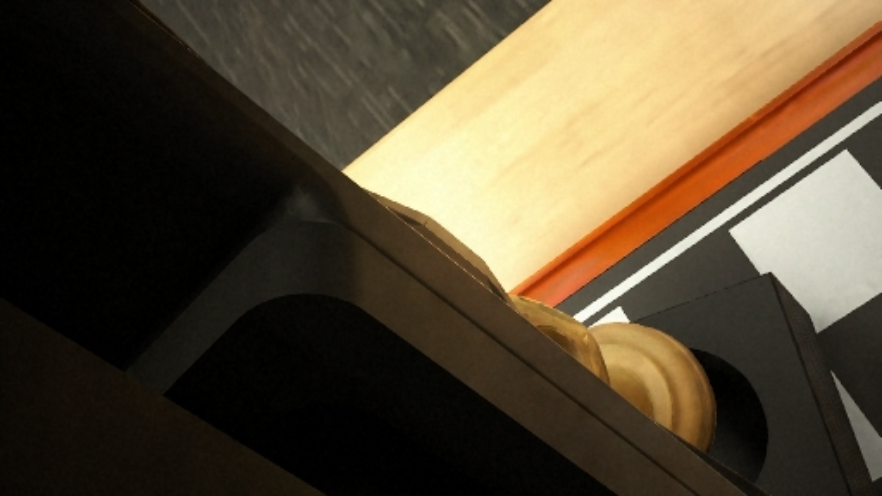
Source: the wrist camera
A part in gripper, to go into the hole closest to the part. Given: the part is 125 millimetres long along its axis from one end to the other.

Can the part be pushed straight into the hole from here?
No. Tilt the part's rear end 4° up in the image, pivoting on its leading end. Then push it straight in.
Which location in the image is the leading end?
[629, 413]
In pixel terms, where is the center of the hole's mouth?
[678, 432]
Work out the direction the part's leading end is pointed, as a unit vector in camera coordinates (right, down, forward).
[0.53, 0.21, 0.82]
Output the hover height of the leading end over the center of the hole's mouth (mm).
33.1
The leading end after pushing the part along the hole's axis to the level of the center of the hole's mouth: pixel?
[678, 432]
